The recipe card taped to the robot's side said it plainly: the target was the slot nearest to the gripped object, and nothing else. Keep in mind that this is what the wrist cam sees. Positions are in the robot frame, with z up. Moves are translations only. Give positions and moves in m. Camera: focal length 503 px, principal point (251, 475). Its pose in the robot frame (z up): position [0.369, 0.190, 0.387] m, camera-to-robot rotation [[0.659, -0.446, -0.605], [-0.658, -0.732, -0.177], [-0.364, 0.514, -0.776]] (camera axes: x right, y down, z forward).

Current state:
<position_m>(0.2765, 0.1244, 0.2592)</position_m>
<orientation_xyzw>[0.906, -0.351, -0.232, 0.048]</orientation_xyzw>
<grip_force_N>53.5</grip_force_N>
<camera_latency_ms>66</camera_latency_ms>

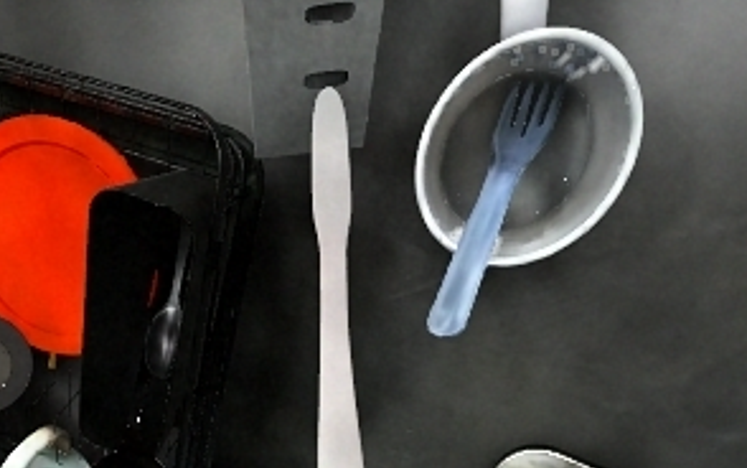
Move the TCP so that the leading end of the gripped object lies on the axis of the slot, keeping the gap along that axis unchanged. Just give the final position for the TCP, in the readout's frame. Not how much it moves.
(0.2727, 0.1207, 0.2548)
